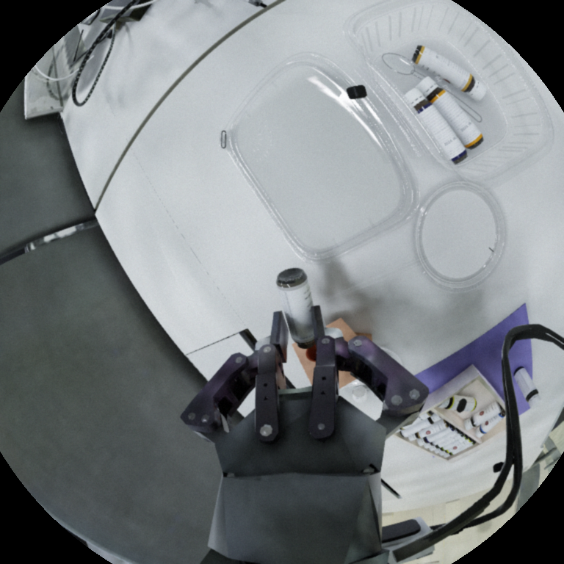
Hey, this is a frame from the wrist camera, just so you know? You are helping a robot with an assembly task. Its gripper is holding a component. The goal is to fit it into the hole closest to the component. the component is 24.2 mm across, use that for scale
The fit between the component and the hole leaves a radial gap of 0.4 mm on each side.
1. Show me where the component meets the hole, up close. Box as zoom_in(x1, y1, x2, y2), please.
zoom_in(230, 240, 390, 400)
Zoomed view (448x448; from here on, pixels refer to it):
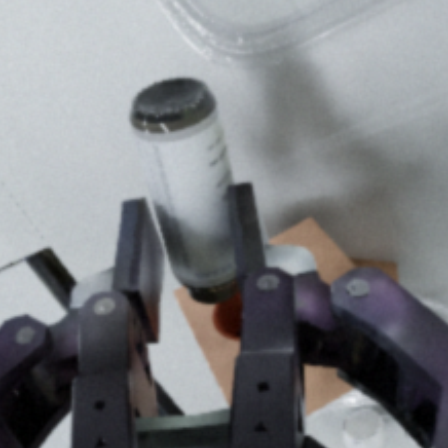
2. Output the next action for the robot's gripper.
Tilt the component's tail end 9.2° to the left, pivoting on its leading end. Move the component 7.1 mm to the right and 6.3 mm further from the camera. Then slide it straight in.
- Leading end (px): [214, 283]
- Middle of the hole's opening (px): [249, 309]
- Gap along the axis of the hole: 25.2 mm
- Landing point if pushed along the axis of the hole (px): [237, 329]
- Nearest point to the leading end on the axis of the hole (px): [228, 262]
